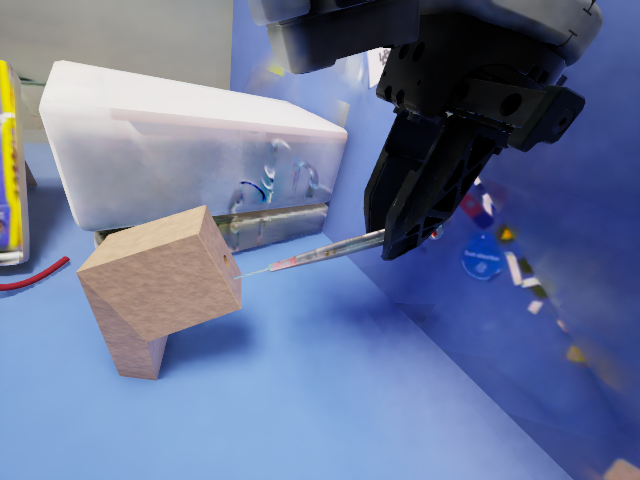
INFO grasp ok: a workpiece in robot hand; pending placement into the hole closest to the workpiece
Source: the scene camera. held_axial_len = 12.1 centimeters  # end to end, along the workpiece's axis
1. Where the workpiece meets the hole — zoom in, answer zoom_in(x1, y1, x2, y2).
zoom_in(200, 220, 300, 320)
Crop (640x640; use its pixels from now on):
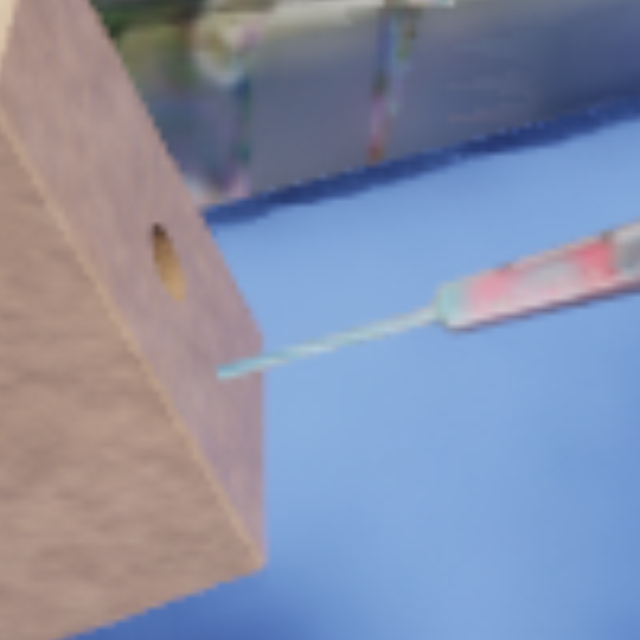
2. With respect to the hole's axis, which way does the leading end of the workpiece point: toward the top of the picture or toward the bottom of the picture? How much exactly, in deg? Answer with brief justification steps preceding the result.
Leading end at (217, 374)
30 mm back along its center line: (568, 276)
If it were straight, that would be at (562, 257)
The difference has a component of 21.4 px toward the bottom of the picture
At about 11.69 px/mm, that's 21.4 / 11.69 = 1.8 mm
Its tail end leans asin(1.8 / 30) = 3° that way, so its leading end points toward the top of the picture
Answer: Up, 3°
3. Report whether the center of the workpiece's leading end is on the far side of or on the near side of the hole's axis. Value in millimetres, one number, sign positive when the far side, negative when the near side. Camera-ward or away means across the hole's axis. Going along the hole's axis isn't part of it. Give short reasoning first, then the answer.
Leading end at (217, 374), hole at (167, 262)
Gap along the axis ≈ 0.8 mm
Pushed straight in, it lands at (208, 377)
Its miss has a component of 3.0 px to the far side
Scale that way ≈ 3.28 px/mm
Offset = 3.0 / 3.28 = 0.9 mm
Answer: 0.9
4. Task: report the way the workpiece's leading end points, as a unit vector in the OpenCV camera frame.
[-0.95, 0.26, -0.17]
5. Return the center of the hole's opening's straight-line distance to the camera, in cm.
14.5 cm
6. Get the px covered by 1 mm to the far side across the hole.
3.3
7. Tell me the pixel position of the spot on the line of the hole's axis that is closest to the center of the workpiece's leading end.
(176, 259)
